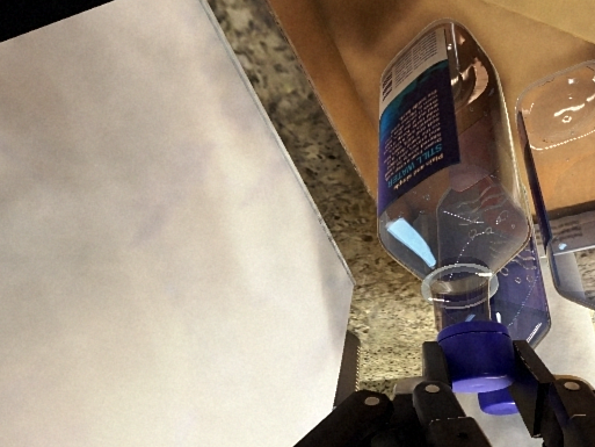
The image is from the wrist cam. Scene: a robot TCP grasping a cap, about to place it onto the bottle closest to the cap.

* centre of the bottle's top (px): [463, 325]
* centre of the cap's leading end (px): [472, 333]
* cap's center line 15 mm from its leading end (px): [475, 368]
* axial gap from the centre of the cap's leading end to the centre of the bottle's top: 0.4 cm
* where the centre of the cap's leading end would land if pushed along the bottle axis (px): [471, 324]
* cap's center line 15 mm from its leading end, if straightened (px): [475, 367]

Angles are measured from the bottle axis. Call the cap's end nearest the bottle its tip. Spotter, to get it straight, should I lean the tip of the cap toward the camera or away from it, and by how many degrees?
Away from the camera, 8°

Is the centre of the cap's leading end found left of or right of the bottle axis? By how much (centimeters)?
0.3 cm right

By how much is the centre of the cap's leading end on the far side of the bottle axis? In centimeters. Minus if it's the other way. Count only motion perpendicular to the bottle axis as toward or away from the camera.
0.0
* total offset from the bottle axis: 0.3 cm
